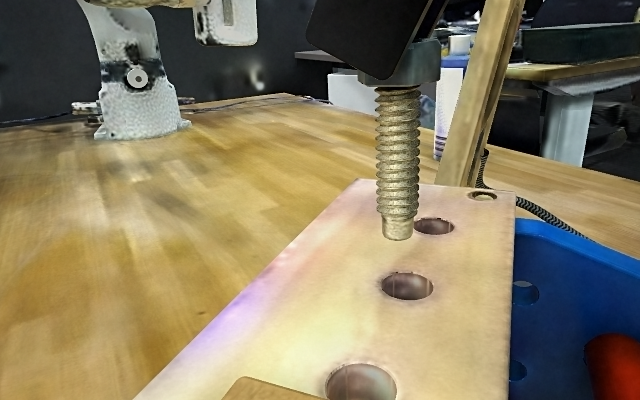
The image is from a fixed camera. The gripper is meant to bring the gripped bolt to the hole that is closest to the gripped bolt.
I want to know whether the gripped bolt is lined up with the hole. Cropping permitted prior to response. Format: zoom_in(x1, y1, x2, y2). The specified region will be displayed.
zoom_in(290, 90, 560, 360)
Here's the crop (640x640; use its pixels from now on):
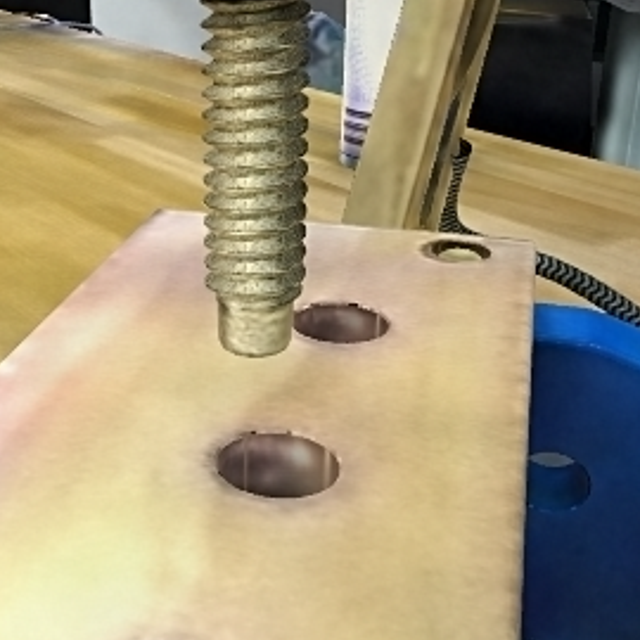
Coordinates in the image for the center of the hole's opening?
x=277, y=462
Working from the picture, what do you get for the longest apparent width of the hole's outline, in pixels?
123
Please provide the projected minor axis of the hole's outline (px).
65
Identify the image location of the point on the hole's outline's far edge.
x=277, y=430
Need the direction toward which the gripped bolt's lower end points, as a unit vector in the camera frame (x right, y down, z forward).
[0.06, 0.93, 0.37]
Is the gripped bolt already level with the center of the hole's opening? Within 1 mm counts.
no
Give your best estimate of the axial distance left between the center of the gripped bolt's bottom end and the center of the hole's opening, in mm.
12.9
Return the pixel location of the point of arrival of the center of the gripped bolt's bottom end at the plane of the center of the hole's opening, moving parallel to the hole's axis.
x=253, y=439
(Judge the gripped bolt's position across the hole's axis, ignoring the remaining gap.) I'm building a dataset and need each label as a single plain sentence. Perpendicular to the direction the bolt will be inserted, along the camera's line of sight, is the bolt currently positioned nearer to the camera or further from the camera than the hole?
It is positioned further from the camera.
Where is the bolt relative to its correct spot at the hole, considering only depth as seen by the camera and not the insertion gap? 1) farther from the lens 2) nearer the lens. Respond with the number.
1
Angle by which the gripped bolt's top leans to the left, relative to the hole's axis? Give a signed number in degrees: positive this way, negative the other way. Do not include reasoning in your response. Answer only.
1
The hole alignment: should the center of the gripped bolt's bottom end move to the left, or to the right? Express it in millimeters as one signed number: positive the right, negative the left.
2.9
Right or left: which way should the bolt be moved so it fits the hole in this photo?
right
